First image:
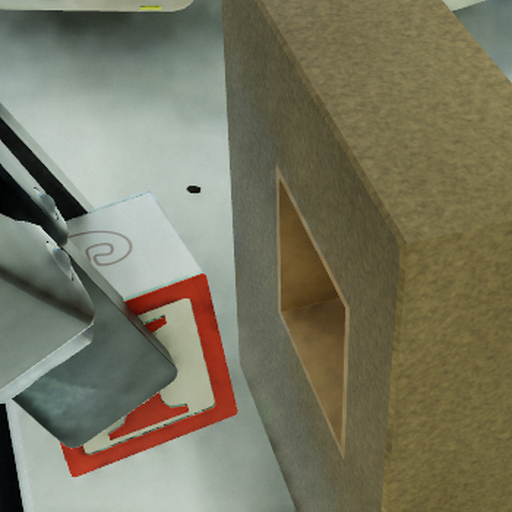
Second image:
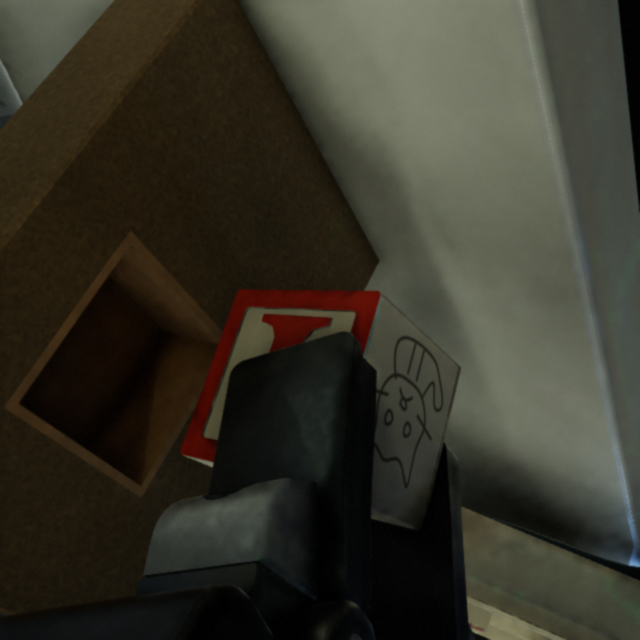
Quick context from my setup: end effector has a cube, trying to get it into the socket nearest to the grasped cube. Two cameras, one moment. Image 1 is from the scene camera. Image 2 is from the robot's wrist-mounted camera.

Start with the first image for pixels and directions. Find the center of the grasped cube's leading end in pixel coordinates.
[194, 298]
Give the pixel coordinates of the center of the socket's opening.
[309, 310]
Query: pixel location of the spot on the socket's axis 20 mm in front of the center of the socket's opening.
[188, 338]
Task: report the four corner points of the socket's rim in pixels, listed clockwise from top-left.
[278, 176], [345, 308], [341, 447], [281, 312]
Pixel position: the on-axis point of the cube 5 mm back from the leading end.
[166, 308]
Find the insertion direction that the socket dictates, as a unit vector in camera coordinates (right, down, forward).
[0.97, -0.20, 0.17]
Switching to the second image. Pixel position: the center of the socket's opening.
[136, 370]
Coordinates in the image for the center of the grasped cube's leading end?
[262, 398]
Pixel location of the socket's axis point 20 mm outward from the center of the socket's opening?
[218, 395]
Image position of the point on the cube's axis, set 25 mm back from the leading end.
[379, 415]
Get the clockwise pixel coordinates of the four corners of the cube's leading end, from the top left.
[237, 289], [329, 355], [286, 498], [178, 454]
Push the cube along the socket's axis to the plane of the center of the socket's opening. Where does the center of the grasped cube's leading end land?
[201, 380]
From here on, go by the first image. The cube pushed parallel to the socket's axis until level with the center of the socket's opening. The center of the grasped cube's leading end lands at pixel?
[281, 279]
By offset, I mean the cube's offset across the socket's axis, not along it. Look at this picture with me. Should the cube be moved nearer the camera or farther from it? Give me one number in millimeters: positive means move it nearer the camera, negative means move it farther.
+15.6 mm
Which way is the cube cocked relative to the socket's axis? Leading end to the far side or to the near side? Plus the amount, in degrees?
far side, 1 degree
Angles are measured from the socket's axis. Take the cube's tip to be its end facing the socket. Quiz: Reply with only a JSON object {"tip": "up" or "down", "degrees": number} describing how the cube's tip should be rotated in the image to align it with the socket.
{"tip": "down", "degrees": 8}
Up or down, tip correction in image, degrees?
Down 8°
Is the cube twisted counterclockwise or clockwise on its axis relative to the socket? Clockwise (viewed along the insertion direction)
counterclockwise
